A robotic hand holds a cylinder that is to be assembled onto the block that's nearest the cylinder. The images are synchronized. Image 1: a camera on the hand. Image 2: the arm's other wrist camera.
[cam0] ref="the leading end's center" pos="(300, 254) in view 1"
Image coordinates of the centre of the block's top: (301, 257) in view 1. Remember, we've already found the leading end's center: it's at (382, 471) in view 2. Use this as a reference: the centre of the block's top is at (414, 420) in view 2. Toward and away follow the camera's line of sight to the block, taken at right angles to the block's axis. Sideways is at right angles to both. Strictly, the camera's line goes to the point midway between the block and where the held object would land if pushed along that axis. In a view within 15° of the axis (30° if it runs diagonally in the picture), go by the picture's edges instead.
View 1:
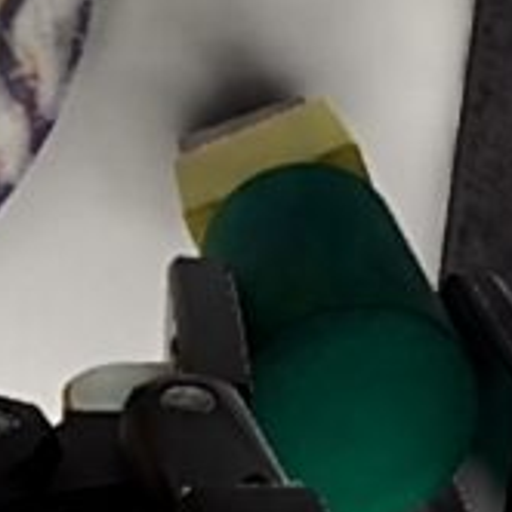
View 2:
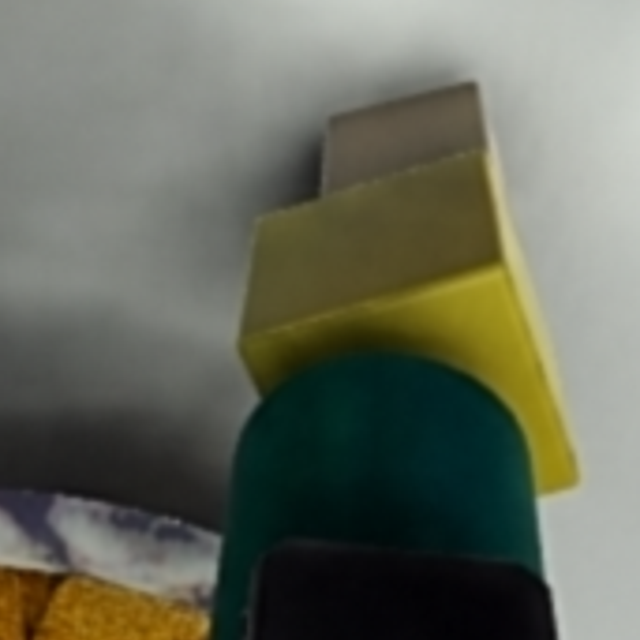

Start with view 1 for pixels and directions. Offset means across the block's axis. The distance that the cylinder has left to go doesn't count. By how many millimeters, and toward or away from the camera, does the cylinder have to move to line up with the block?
3.6 mm away from the camera.

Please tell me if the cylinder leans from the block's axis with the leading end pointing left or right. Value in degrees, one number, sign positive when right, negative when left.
4

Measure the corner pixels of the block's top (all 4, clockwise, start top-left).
(181, 211), (358, 139), (415, 300), (246, 369)

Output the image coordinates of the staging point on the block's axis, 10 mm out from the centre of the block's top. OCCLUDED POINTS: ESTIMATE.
(314, 280)

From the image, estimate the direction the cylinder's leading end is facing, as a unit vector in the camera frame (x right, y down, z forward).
[0.01, -0.33, 0.94]

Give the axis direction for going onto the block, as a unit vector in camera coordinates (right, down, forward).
[-0.05, -0.31, 0.95]

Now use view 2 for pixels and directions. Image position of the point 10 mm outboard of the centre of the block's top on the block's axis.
(415, 477)

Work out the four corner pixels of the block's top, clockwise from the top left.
(232, 343), (511, 264), (582, 491), (329, 556)

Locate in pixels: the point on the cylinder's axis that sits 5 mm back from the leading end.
(383, 504)

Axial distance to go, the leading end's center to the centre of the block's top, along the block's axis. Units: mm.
7.0 mm

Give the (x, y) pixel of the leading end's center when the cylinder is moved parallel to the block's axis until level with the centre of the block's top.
(383, 432)

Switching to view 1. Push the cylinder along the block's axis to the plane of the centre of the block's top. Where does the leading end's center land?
(292, 239)

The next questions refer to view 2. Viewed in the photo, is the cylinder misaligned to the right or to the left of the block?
Left

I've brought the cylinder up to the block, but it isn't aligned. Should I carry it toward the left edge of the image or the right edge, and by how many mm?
The right edge, 3.3 mm
